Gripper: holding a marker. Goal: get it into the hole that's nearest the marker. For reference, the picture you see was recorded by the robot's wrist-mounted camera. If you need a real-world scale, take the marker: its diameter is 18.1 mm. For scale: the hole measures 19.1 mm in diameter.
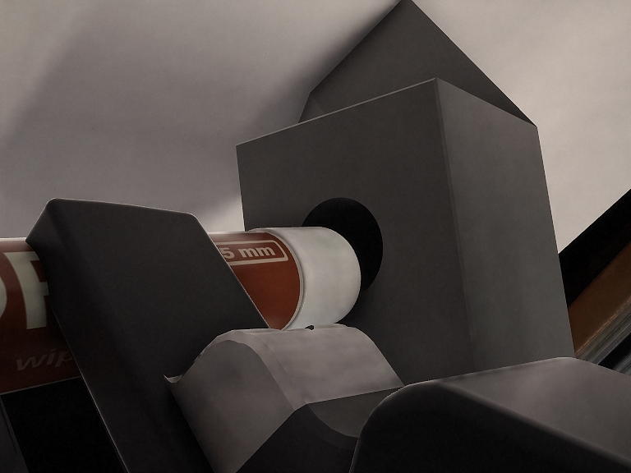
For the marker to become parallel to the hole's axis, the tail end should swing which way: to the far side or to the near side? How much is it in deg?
Far side, 1°

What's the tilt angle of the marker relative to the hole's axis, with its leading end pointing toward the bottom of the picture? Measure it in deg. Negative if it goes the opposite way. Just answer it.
-4

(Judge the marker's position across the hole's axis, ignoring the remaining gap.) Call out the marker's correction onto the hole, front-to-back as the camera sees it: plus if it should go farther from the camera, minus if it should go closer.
-2 mm

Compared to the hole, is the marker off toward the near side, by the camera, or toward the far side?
Toward the far side, 2 mm.

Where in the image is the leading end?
[319, 276]

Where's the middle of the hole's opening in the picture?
[338, 249]

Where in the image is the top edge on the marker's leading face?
[318, 226]

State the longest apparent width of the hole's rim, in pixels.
104 px

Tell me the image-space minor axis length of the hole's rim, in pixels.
86 px

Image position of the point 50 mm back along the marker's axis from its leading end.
[97, 303]

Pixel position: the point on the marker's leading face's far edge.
[279, 274]

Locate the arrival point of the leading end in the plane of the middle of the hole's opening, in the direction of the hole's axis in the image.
[326, 276]
